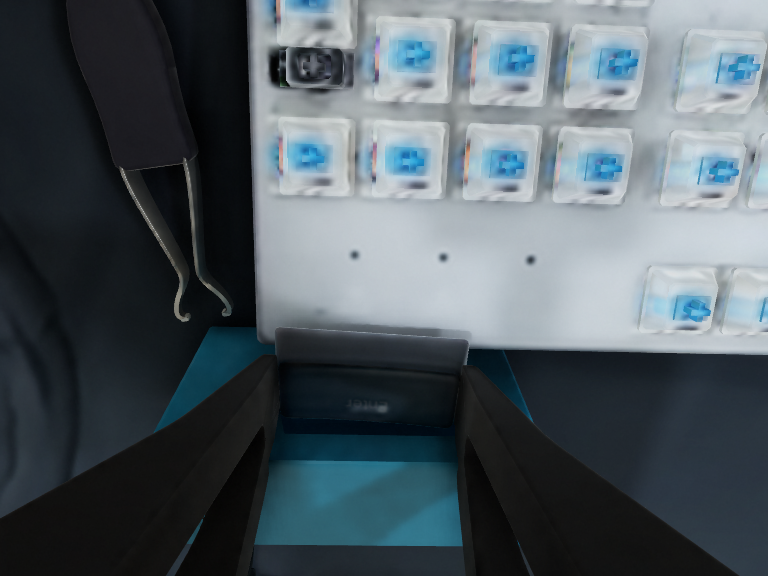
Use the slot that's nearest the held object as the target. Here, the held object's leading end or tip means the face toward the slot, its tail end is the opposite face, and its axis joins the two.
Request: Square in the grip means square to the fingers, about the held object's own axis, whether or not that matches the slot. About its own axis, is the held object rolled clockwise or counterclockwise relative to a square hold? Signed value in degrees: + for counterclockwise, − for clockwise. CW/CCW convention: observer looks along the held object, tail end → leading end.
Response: -1
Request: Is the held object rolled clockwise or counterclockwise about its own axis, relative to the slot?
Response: Clockwise
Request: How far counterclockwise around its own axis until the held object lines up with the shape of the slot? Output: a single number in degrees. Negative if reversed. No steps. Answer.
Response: 3
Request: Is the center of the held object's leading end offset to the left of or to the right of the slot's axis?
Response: Left
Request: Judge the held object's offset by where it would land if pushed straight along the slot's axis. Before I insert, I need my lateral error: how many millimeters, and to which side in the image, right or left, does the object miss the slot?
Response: 2 mm, left
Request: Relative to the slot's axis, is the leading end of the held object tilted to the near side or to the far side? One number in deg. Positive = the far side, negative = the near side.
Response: 1
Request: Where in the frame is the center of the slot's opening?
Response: (374, 418)
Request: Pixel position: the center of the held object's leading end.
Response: (367, 413)
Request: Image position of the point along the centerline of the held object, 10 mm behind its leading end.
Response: (369, 376)
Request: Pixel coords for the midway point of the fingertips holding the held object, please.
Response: (368, 382)
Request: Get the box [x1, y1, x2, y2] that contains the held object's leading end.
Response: [276, 396, 459, 432]
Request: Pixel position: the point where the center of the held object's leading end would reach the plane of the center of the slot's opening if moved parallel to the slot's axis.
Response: (367, 417)
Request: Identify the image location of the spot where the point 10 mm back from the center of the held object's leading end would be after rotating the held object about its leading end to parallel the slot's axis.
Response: (368, 376)
